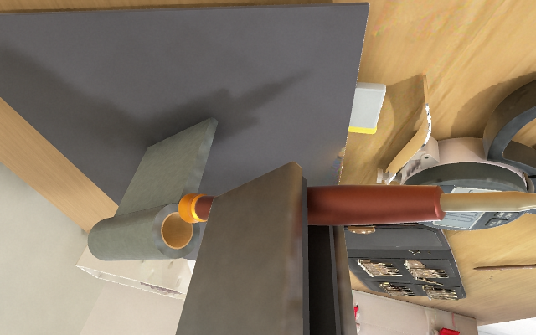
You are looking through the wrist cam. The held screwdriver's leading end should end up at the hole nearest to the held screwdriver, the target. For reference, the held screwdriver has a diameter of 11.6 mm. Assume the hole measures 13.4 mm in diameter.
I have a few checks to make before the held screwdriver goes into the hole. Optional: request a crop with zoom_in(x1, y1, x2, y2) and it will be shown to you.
zoom_in(140, 160, 250, 270)
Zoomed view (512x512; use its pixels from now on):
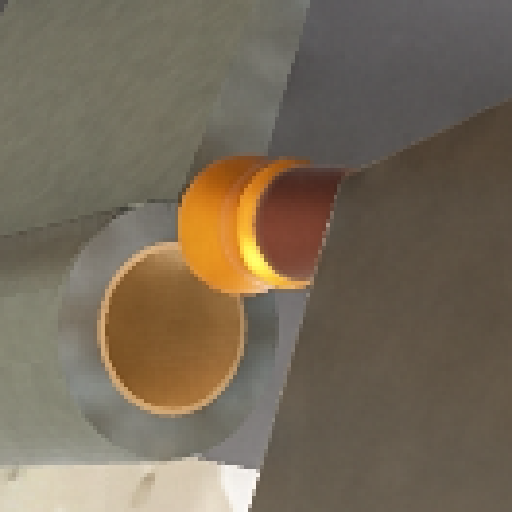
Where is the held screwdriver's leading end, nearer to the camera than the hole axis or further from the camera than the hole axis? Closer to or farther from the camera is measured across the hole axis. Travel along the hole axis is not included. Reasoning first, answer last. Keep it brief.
Leading end at [236, 224], hole at [175, 327]
Gap along the axis ≈ 6.4 mm
Pushed straight in, it lands at [192, 233]
Its miss has a component of 29.3 px further from the camera
Scale that way ≈ 9.92 px/mm
Offset = 29.3 / 9.92 = 3.0 mm
So: Further
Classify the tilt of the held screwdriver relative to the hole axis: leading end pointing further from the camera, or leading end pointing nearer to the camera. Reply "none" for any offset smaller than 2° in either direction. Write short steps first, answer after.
Leading end at [236, 224]
10 mm back along its center line: [301, 223]
If it were straight, that would be at [309, 209]
The difference has a component of 9.7 px nearer to the camera
At about 9.83 px/mm, that's 9.7 / 9.83 = 1.0 mm
Its rear end leans asin(1.0 / 10) = 6° that way, so its leading end points further from the camera
So: Further
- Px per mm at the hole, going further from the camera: 10.2
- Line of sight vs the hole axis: 33°
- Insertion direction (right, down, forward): [-0.76, 0.20, 0.62]
